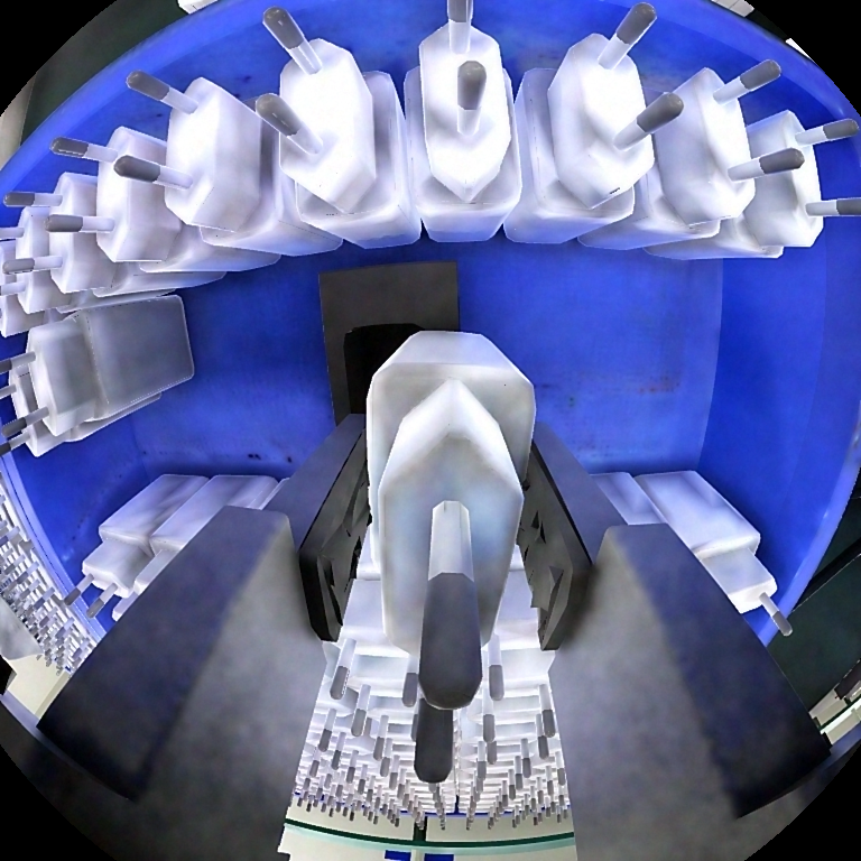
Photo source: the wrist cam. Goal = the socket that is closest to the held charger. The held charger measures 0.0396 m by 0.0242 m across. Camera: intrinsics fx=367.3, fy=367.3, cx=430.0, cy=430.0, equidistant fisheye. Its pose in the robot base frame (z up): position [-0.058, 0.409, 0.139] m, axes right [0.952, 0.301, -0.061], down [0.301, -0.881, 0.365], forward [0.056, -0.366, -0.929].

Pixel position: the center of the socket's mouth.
(388, 392)
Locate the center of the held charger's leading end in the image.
(446, 399)
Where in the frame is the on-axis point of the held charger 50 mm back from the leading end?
(445, 482)
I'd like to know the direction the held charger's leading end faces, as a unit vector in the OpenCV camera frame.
[0.04, -0.35, 0.94]
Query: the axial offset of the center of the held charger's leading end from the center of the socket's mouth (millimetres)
0.8 mm
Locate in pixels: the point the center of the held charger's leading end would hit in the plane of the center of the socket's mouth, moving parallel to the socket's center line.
(446, 398)
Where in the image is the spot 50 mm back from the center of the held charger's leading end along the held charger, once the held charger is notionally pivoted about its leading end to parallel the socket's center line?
(440, 486)
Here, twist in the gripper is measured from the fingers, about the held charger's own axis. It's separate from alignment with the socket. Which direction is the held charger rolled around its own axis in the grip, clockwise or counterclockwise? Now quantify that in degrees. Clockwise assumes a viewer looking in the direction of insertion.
Clockwise, 1 degree
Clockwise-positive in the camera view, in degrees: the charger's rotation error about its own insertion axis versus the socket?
6°
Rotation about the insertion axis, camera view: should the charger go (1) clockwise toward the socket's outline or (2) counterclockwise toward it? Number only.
2
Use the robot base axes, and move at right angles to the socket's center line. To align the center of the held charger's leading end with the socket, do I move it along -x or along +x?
-x
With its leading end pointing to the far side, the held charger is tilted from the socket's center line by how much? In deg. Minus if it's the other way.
1
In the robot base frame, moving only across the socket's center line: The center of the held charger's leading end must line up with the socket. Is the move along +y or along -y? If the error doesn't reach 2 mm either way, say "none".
-y
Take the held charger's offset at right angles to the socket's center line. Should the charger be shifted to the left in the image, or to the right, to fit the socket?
It should be shifted to the left.
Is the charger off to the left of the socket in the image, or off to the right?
It's off to the right.
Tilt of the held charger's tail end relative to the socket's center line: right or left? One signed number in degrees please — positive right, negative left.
1
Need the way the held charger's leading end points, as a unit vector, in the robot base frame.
[-0.01, -0.02, -1.00]
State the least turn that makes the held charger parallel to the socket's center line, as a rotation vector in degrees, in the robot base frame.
[1, -1, 0]
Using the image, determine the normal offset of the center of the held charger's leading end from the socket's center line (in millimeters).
17.1 mm
